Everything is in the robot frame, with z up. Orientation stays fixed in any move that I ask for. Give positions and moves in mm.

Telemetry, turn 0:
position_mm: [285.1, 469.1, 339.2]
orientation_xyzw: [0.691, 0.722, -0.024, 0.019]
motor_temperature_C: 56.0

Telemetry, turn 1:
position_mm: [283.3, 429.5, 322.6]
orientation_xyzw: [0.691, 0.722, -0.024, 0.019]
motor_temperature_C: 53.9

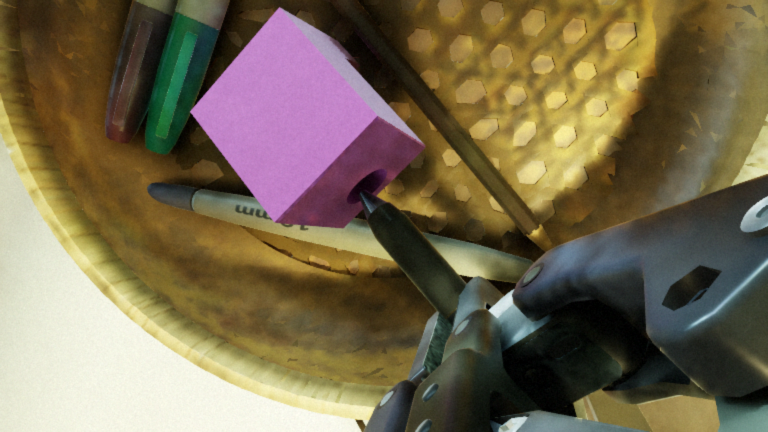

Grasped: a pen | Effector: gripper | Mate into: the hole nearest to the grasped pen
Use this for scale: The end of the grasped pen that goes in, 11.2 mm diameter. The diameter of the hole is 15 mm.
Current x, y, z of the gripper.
[283.3, 429.5, 322.6]
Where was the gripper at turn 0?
[285.1, 469.1, 339.2]
